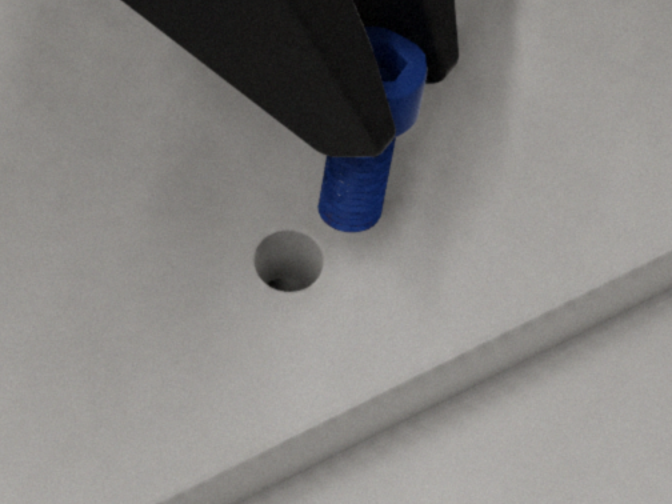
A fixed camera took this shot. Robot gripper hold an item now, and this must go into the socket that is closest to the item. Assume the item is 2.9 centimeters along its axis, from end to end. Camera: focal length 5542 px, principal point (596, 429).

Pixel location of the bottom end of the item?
(349, 211)

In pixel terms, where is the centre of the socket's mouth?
(288, 260)

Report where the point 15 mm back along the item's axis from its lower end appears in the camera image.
(363, 133)

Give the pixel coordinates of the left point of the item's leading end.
(317, 207)

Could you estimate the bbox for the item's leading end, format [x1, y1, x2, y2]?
[318, 188, 380, 235]

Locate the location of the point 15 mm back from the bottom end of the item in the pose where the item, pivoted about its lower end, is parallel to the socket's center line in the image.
(354, 157)

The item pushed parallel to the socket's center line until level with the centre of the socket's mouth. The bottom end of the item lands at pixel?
(346, 246)

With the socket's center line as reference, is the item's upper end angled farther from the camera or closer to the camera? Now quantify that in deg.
15° farther

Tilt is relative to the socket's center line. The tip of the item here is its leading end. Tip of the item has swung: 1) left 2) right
1

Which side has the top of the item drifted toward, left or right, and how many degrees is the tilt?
Right, 4°

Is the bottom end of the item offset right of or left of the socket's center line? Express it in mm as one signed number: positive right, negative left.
7.4

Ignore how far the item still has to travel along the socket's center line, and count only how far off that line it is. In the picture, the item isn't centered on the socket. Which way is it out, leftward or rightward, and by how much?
Rightward, 7.4 mm

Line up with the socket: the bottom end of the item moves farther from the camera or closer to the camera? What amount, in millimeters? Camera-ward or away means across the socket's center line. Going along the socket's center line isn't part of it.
2.8 mm closer
